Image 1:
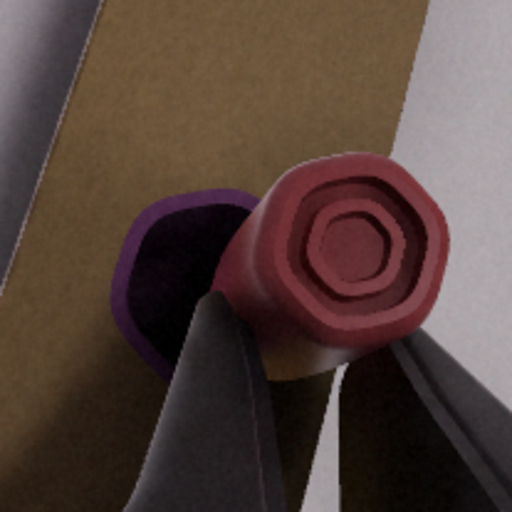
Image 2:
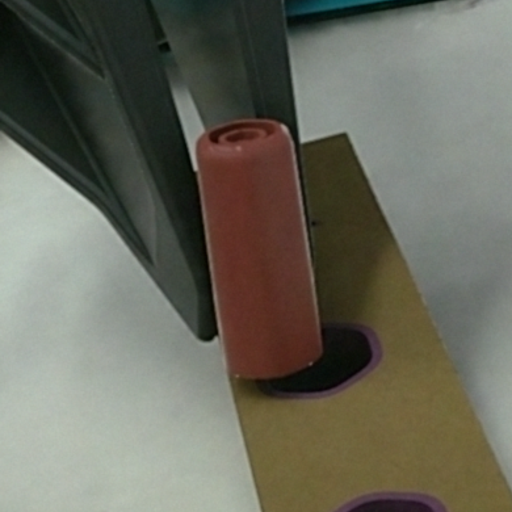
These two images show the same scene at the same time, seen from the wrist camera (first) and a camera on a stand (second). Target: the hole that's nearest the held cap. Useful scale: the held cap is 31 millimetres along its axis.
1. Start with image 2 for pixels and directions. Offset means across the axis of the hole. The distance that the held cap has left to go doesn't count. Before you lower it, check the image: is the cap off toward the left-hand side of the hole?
Yes
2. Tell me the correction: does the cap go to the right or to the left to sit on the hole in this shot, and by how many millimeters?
To the right, 5 millimeters
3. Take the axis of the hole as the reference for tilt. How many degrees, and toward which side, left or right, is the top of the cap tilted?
5.5 degrees, right
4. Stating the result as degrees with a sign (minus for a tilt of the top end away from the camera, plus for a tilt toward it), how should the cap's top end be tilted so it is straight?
+7.6°
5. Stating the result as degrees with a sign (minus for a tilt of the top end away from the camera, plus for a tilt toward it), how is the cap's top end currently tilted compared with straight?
-7.6°
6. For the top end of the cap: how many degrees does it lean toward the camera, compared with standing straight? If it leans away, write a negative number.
-7.6°
